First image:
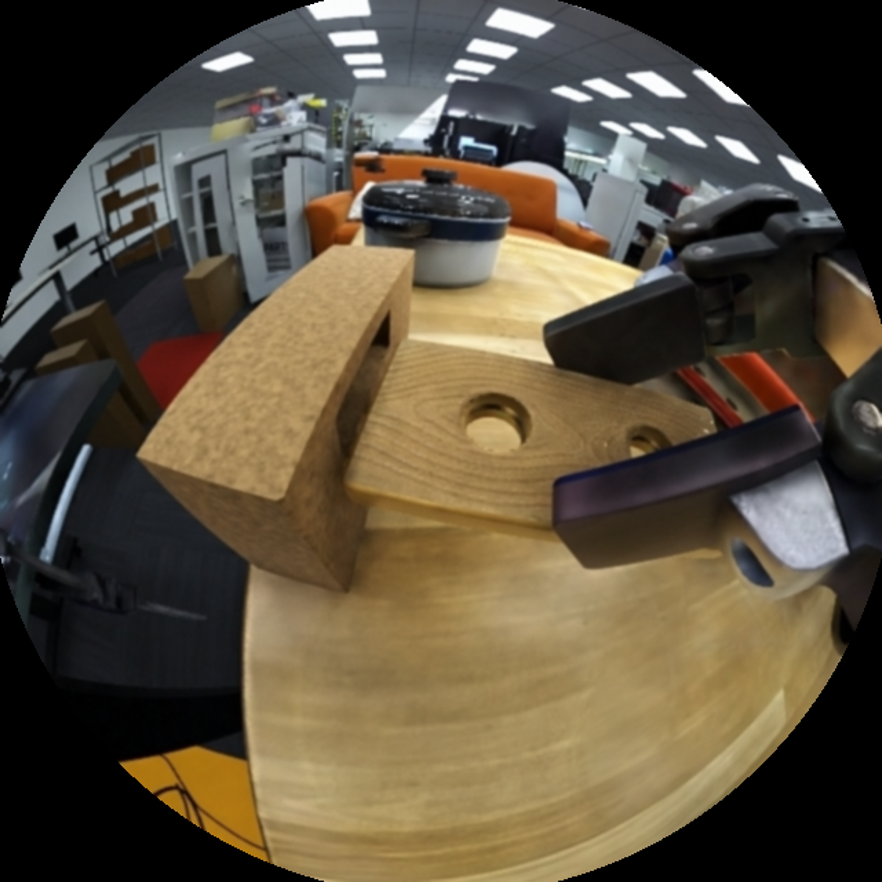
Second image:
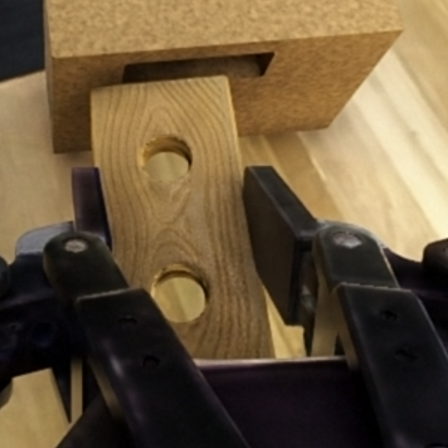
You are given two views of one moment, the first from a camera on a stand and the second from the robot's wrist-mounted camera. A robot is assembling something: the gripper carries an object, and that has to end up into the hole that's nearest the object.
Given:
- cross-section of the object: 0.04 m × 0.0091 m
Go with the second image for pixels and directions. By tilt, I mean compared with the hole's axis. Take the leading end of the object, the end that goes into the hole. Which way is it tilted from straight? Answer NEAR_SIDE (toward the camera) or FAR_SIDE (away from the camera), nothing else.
FAR_SIDE
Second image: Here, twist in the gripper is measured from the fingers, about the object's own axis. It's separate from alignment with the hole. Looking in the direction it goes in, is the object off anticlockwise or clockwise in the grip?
anticlockwise
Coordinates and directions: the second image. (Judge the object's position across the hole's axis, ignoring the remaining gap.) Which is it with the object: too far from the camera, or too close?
Too close to the camera, 3.8 mm.
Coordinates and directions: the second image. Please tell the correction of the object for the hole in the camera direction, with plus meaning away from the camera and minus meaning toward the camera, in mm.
+3.8 mm
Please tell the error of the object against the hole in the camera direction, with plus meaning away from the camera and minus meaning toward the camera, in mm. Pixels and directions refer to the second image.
-3.8 mm
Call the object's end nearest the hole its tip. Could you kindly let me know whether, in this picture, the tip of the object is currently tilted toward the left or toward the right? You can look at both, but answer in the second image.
The tip is tilted toward the right.
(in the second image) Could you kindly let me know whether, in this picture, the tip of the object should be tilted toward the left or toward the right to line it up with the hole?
The tip should be tilted toward the left.
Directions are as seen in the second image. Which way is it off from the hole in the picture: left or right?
Left
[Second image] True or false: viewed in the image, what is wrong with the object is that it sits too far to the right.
False
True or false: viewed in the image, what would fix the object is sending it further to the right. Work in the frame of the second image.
True
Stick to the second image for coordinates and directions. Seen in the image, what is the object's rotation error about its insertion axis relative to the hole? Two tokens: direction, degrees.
anticlockwise 8.9
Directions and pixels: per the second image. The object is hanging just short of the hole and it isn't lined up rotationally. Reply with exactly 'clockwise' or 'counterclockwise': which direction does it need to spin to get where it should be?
clockwise
